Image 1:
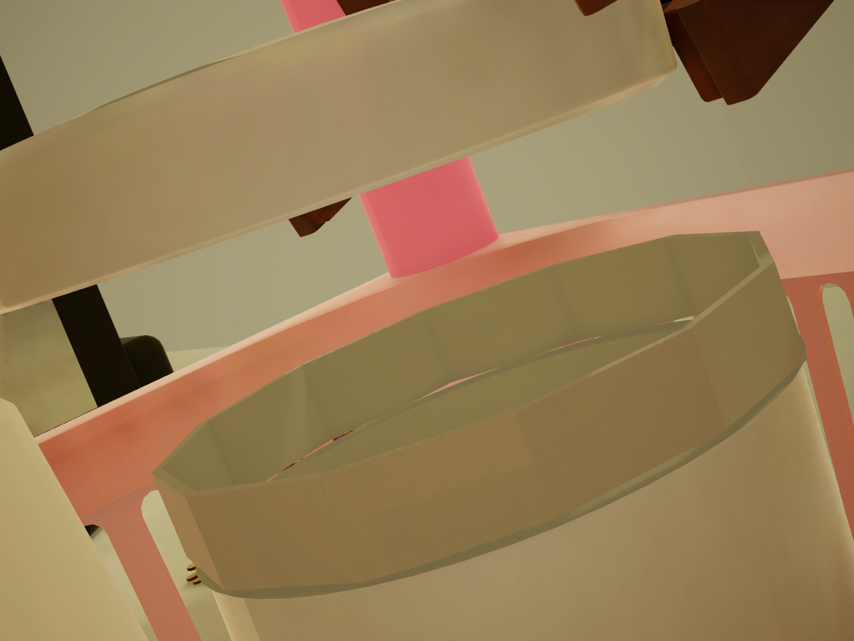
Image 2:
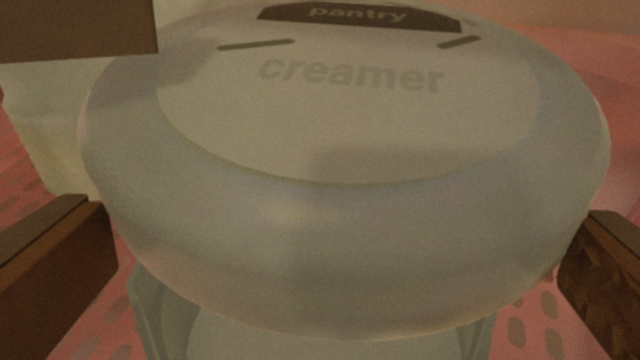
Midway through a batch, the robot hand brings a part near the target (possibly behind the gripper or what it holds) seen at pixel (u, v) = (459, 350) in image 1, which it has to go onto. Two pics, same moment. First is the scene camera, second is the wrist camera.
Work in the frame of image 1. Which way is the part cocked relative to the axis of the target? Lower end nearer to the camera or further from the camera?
nearer

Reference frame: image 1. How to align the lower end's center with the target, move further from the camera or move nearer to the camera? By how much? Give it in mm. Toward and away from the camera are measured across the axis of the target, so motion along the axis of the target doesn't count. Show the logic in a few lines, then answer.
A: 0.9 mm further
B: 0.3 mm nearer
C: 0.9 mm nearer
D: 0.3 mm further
Image 1: lower end at (328, 198), target at (459, 350)
Image 2: lower end at (340, 142), target at (315, 245)
Let g be the gap along the axis, d the offset away from image 1's camera, and s the offset to the right in image 1
s ≈ -8.2 mm
In image 1 it looks 22.9 mm out along the axis: 0.98 g + 0.19 d = 22.9
In image 2 it looks 20.7 mm out along the axis: 0.69 g - 0.55 d - 0.48 s = 20.7
Solving: g = 23.5 mm, d = -0.9 mm
Answer: A

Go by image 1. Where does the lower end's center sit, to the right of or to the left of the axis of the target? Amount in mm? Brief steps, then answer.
Lower end at (328, 198), target at (459, 350)
Gap along the axis ≈ 23.5 mm
Pushed straight on, it lands at (398, 375)
Its miss has a component of 65.9 px to the left
Scale that way ≈ 8.03 px/mm
Offset = 65.9 / 8.03 = 8.2 mm
Answer: left, 8.2 mm

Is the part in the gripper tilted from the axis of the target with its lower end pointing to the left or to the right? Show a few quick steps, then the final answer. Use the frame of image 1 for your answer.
Lower end at (328, 198)
10 mm back along its center line: (301, 120)
If it were straight, that would be at (298, 121)
The difference has a component of 2.5 px to the right
At about 8.29 px/mm, that's 2.5 / 8.29 = 0.3 mm
Its top leans asin(0.3 / 10) = 2° that way, so its lower end points to the left
Answer: left
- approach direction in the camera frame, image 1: [0.35, 0.92, 0.16]
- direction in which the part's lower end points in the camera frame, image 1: [0.33, 0.94, 0.12]
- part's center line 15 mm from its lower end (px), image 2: (342, 76)
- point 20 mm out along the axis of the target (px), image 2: (314, 175)
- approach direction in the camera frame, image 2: [0.01, 0.79, 0.62]
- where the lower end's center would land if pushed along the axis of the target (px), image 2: (338, 225)
